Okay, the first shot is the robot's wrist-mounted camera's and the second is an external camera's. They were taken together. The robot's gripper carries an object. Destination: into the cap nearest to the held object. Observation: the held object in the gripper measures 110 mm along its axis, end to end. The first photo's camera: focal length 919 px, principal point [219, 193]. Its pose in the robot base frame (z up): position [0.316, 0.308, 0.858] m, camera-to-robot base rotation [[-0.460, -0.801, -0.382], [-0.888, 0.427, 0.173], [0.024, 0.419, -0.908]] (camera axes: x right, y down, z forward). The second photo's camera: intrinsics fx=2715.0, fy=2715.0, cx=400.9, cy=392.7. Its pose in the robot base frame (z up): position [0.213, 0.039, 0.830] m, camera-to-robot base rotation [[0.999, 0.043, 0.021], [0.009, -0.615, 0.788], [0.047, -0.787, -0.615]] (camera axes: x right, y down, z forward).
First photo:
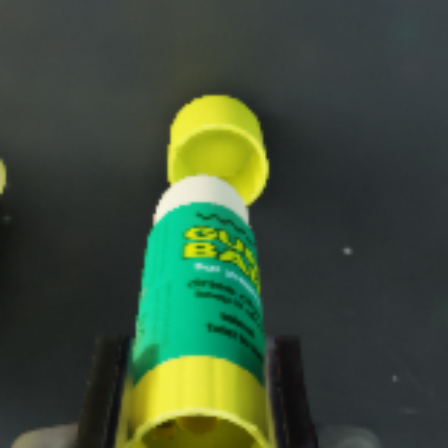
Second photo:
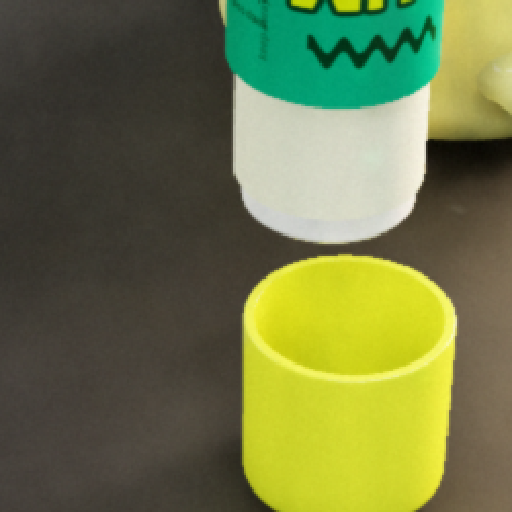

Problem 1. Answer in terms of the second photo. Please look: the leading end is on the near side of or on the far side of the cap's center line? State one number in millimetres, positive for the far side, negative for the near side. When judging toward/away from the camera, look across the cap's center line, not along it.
7.6
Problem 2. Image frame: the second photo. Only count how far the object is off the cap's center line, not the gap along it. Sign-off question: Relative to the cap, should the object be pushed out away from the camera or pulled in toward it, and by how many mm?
In toward the camera, 7.6 mm
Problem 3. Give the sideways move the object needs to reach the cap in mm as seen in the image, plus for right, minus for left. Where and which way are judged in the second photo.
+3.8 mm
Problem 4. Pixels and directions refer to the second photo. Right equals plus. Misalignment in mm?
-3.8 mm
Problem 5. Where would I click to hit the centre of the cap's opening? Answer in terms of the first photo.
[217, 170]
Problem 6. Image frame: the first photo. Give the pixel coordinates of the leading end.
[202, 212]
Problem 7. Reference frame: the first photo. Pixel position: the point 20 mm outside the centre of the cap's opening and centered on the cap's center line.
[219, 197]
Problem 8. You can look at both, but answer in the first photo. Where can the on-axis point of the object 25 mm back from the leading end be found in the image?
[201, 253]
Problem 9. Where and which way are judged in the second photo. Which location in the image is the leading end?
[327, 197]
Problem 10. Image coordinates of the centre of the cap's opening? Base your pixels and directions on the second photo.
[349, 316]
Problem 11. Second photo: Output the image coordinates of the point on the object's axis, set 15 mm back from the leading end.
[331, 106]
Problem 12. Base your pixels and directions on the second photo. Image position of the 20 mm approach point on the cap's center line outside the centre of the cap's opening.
[354, 200]
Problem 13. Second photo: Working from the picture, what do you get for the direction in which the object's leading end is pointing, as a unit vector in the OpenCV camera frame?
[-0.05, 0.80, 0.60]
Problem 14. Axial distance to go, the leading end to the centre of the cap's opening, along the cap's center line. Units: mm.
15.3 mm
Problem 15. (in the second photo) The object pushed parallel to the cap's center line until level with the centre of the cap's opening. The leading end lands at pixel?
[324, 284]
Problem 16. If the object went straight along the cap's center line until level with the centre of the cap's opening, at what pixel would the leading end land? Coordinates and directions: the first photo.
[201, 191]
